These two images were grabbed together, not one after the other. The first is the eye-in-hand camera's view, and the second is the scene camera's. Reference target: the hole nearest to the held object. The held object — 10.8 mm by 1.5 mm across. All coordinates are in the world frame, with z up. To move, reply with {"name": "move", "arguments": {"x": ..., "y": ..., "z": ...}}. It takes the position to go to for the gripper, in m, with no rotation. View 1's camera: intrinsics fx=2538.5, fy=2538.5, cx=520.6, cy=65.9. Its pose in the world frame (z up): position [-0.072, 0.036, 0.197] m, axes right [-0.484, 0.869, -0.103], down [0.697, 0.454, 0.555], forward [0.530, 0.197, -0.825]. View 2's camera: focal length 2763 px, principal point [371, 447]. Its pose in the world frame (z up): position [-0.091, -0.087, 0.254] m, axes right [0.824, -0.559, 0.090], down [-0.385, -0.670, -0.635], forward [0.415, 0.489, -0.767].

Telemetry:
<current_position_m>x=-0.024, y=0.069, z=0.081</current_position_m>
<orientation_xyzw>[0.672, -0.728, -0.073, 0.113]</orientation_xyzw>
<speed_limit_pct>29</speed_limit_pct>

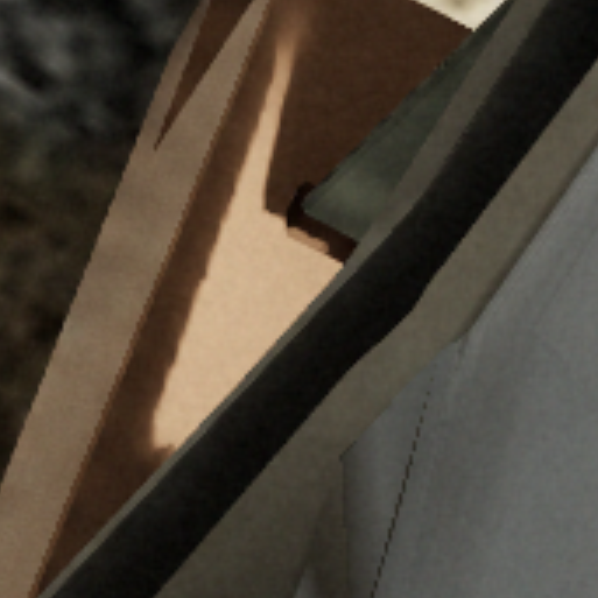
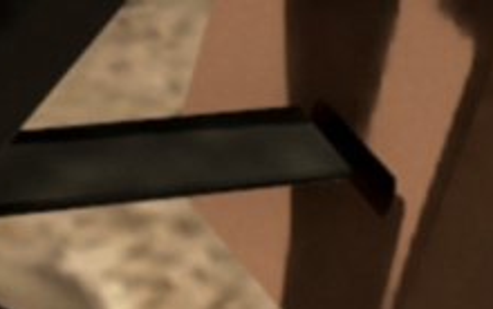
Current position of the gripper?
x=-0.024, y=0.069, z=0.081
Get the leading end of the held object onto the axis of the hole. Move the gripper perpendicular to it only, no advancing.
{"name": "move", "arguments": {"x": -0.025, "y": 0.071, "z": 0.076}}
